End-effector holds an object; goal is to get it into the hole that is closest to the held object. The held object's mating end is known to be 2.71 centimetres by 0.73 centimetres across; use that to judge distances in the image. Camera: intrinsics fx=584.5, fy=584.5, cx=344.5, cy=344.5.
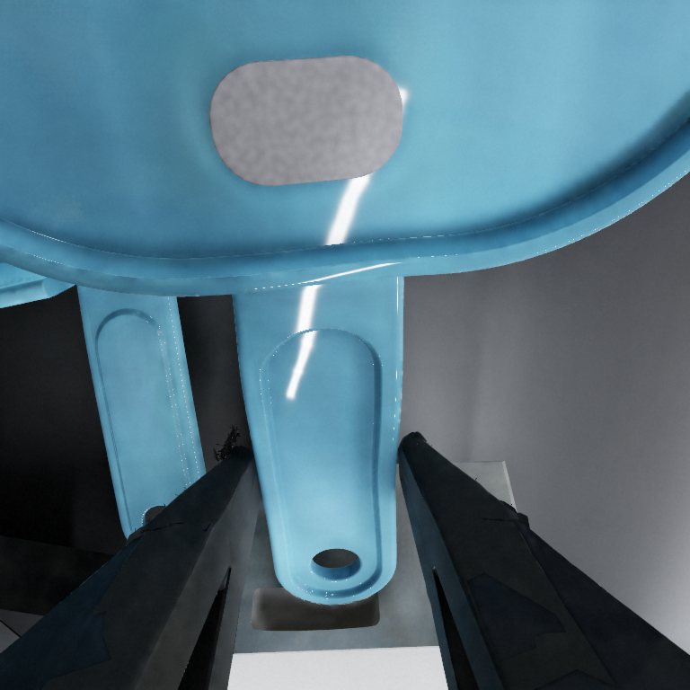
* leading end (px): (336, 593)
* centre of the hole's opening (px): (315, 607)
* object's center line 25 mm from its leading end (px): (333, 525)
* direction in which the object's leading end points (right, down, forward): [0.01, 0.81, 0.59]
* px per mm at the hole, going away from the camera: 4.5
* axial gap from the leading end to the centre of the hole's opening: 1.1 mm
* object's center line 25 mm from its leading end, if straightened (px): (335, 552)
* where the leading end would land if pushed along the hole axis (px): (336, 594)
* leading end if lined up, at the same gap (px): (315, 606)
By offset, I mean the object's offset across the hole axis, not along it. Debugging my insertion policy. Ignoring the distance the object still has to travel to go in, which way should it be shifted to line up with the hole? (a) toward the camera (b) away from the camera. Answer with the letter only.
a
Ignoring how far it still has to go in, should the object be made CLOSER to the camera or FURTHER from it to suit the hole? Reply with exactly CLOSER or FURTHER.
CLOSER
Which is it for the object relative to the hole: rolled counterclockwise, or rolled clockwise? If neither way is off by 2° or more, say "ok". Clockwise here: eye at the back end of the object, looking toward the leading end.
ok
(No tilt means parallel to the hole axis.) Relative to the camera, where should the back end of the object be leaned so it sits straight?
Toward the camera
